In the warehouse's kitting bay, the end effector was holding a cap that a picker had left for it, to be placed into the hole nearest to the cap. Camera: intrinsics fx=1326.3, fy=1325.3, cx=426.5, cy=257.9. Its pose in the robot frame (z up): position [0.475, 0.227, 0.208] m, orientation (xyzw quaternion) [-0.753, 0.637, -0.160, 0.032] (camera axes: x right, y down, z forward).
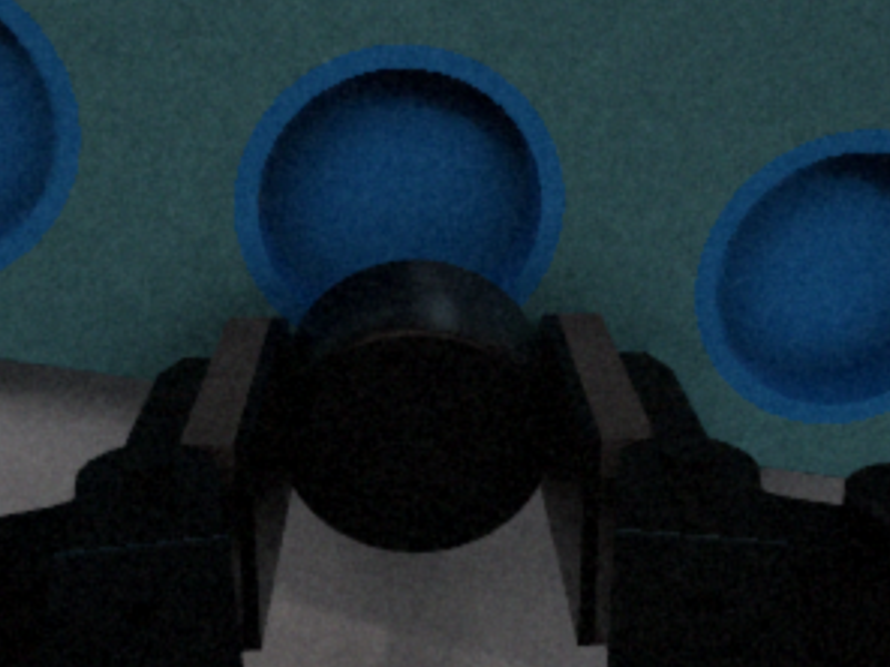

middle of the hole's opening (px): (400, 208)
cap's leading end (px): (414, 373)
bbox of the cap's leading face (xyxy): [287, 258, 541, 479]
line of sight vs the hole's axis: 18 degrees
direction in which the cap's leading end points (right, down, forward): [-0.03, -0.42, 0.91]
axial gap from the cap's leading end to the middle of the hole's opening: 4.0 mm
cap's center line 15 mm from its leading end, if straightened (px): (424, 430)
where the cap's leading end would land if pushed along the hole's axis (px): (411, 359)

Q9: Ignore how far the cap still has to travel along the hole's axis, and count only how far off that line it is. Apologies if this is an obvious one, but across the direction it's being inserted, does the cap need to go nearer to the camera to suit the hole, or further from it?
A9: nearer

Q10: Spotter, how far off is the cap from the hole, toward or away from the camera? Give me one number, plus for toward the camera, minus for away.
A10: -19.5 mm

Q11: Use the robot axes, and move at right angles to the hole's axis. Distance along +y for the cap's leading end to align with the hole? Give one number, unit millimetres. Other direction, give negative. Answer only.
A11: 5.6

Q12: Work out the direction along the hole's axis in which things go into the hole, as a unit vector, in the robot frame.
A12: [0.57, 0.00, -0.82]

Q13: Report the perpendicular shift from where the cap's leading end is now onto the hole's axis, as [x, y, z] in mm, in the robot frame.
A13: [15.4, 5.6, 10.8]

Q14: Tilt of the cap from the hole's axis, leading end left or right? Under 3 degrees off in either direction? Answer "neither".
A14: right

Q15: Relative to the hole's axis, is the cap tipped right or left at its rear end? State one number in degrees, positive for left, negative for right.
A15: 4

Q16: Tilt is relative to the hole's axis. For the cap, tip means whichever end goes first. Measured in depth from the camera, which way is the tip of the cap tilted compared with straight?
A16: Toward the camera

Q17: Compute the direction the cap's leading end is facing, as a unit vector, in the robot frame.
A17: [0.65, -0.04, -0.76]
